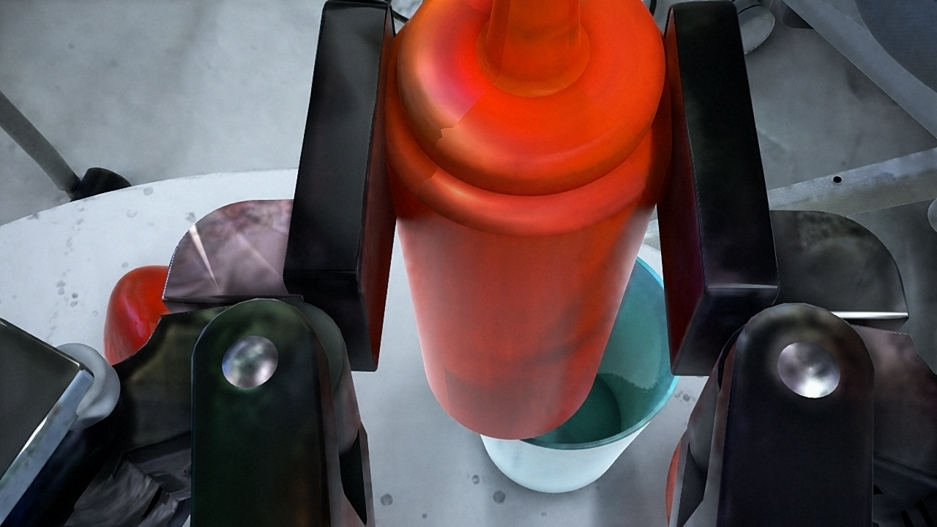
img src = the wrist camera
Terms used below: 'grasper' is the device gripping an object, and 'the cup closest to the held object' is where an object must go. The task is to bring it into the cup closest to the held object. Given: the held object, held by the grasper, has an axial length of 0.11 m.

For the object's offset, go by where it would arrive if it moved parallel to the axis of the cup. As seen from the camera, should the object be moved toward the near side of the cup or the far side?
far

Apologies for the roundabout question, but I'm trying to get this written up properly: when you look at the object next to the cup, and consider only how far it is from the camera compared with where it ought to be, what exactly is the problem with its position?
It's too close to the camera

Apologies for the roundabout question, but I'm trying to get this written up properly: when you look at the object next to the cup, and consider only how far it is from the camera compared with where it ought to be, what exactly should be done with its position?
Move it farther from the camera

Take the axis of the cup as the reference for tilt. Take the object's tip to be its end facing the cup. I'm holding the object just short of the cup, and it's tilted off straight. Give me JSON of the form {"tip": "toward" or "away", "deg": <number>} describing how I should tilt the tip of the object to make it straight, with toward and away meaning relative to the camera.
{"tip": "toward", "deg": 4}

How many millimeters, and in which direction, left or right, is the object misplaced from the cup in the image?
10.7 mm, left

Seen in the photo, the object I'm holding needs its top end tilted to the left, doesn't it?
Yes

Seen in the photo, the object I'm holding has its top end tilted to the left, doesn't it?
No

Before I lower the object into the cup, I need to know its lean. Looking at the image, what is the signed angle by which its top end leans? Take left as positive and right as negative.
-3°
